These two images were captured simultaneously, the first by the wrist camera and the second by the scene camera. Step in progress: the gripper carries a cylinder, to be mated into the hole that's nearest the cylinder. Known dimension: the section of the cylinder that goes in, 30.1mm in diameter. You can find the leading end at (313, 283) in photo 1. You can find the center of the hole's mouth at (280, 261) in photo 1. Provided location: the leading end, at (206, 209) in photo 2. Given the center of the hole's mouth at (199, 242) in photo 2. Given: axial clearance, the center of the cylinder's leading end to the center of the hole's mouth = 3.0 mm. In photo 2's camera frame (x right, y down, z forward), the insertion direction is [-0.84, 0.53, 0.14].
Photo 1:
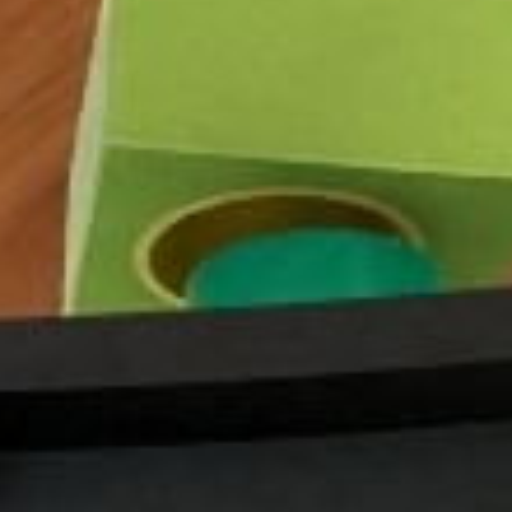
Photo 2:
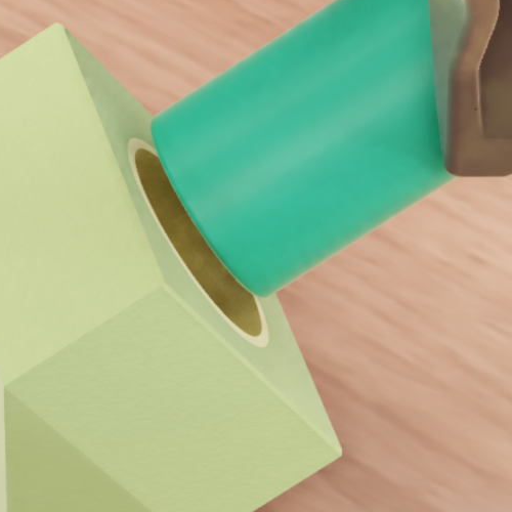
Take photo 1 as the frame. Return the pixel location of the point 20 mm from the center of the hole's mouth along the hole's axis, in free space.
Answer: (286, 420)

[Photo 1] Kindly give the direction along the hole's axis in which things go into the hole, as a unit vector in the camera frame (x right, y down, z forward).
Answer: [-0.05, -0.79, 0.61]

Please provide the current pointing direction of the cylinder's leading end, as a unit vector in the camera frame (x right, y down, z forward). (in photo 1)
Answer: [-0.05, -0.81, 0.58]

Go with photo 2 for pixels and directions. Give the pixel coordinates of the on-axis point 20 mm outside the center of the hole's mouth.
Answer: (318, 165)

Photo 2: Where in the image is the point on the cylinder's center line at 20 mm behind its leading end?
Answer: (327, 134)

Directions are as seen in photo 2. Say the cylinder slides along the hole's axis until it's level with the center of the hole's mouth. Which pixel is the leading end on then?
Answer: (188, 221)

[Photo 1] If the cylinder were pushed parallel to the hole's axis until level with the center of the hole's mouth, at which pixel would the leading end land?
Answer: (312, 260)

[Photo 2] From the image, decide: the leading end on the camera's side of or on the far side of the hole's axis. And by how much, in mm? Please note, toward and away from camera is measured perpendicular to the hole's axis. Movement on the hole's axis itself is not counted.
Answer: 2.0 mm to the far side

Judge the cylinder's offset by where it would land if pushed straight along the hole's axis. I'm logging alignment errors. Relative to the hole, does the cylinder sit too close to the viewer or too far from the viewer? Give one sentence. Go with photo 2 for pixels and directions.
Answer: It sits too far from the viewer.

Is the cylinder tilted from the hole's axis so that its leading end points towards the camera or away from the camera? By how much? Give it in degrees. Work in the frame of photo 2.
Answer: 1° towards

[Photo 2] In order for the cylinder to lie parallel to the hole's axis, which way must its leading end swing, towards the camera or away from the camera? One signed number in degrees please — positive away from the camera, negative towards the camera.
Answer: 1

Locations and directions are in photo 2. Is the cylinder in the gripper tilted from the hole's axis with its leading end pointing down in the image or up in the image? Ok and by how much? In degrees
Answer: 1° up

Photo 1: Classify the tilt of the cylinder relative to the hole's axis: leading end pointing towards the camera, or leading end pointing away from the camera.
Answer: Towards

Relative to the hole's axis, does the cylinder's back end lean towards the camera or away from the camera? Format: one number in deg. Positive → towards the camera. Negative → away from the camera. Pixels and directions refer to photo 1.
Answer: -2
